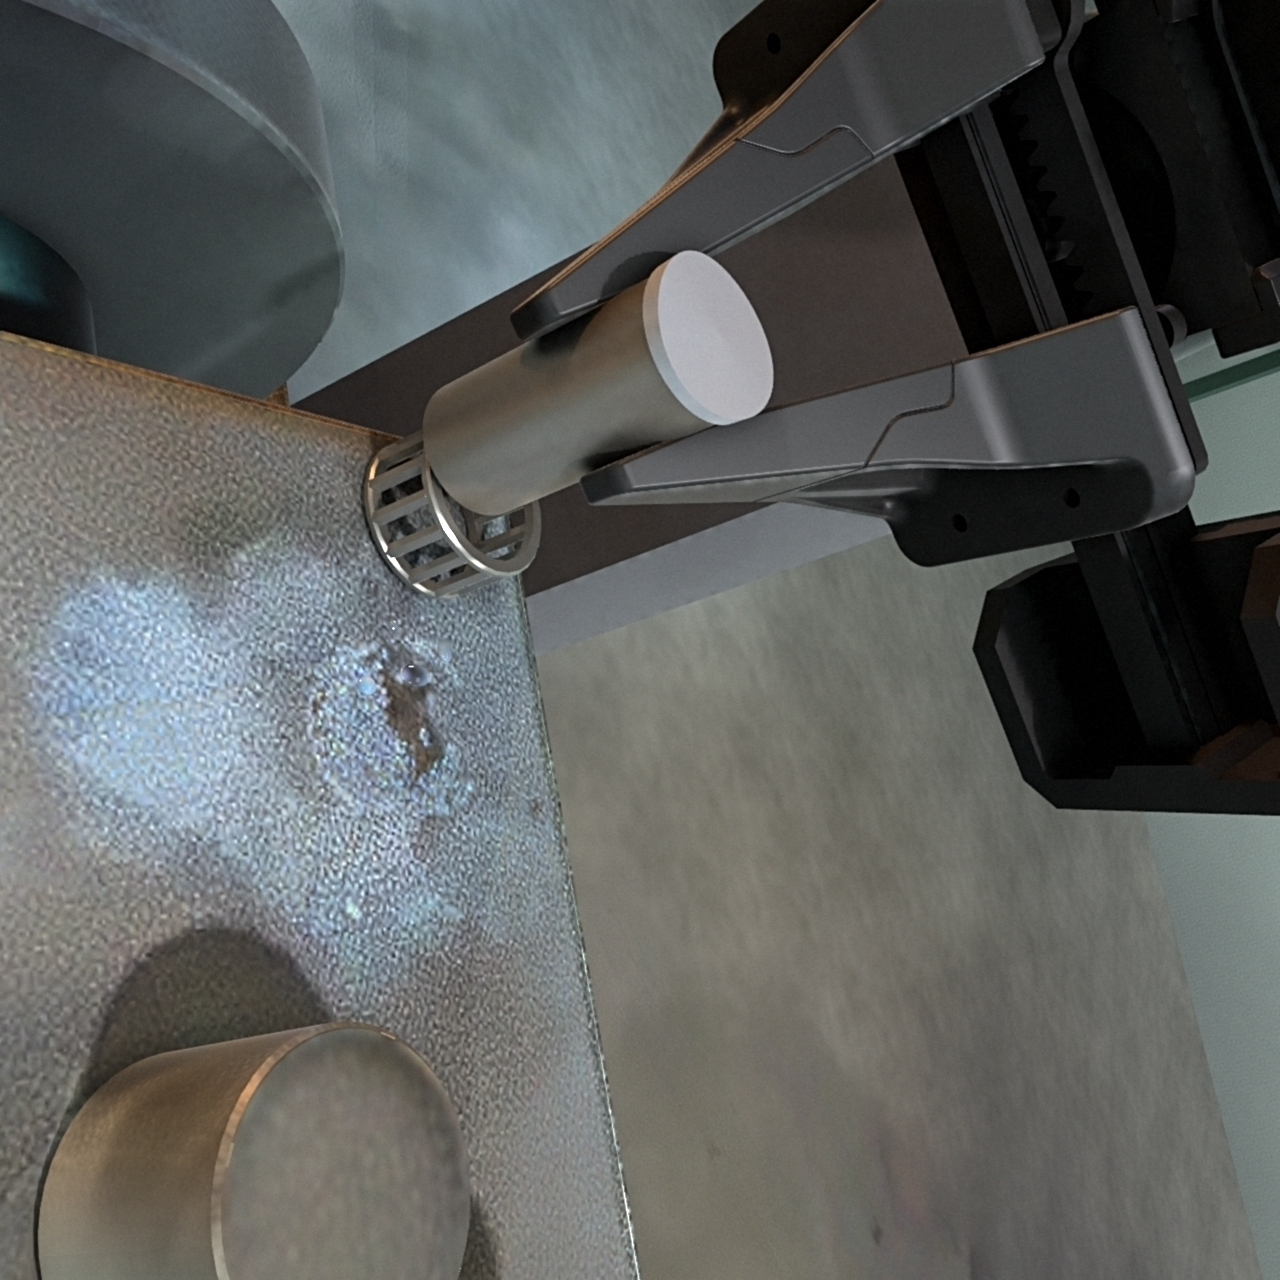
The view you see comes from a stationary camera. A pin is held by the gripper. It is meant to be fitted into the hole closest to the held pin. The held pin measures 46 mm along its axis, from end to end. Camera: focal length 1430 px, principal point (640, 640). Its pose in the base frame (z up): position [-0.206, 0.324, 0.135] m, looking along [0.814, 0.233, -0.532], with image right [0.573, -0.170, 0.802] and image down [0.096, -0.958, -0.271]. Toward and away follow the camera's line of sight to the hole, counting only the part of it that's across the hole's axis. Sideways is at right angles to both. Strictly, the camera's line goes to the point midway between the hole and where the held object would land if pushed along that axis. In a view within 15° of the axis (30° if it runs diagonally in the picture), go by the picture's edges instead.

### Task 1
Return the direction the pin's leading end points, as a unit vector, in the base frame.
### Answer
[0.13, 0.06, -0.99]
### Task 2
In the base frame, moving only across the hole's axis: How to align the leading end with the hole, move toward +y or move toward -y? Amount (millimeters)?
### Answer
-y, 5 mm
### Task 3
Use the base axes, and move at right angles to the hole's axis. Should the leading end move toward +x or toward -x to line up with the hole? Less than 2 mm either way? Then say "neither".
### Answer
+x
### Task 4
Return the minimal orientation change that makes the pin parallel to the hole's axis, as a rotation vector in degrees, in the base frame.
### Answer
[-4, 8, 0]
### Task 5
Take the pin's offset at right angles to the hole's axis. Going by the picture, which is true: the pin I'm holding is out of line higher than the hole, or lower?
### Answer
higher
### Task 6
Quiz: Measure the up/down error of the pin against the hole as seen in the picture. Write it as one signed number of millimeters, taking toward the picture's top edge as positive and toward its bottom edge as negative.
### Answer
+6 mm
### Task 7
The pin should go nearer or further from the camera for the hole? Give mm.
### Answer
Further, 1 mm.
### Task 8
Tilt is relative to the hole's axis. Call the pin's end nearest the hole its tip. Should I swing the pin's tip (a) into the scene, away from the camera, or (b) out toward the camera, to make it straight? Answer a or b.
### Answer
b
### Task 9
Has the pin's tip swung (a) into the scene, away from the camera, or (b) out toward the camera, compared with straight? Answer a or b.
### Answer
a
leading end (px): (474, 450)
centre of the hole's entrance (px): (487, 493)
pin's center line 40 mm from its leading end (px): (683, 351)
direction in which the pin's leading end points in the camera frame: [-0.73, 0.22, 0.65]
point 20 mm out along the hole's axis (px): (595, 446)
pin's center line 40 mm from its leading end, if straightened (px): (705, 343)
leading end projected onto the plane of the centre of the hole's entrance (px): (464, 454)
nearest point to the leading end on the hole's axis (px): (497, 489)
